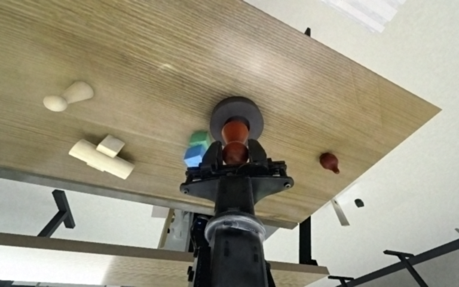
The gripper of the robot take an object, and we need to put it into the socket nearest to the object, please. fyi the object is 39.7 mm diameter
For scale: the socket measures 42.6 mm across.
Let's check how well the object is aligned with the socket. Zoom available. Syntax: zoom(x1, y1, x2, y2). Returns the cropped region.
zoom(190, 90, 290, 190)
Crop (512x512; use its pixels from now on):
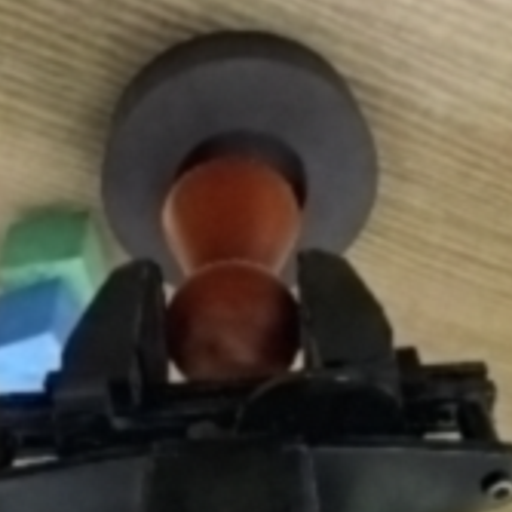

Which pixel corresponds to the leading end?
[231, 219]

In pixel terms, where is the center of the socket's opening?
[240, 191]

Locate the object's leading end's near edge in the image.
[222, 156]

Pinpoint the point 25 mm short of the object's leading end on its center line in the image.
[231, 261]

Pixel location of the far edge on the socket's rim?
[247, 246]

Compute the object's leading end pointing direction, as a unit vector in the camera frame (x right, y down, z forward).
[0.02, -0.51, 0.86]

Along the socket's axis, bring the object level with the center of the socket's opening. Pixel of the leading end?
[226, 184]

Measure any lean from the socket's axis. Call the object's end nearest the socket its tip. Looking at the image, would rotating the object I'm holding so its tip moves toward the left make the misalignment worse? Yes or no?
No

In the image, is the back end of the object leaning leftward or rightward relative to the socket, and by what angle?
Leftward, 3°

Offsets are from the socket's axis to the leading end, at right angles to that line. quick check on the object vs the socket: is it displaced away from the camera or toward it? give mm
toward the camera, 3.3 mm

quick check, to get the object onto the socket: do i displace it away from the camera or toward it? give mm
away from the camera, 3.3 mm

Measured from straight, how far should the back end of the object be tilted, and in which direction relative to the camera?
6°, away from the camera

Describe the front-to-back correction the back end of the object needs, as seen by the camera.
Leaning away from the camera
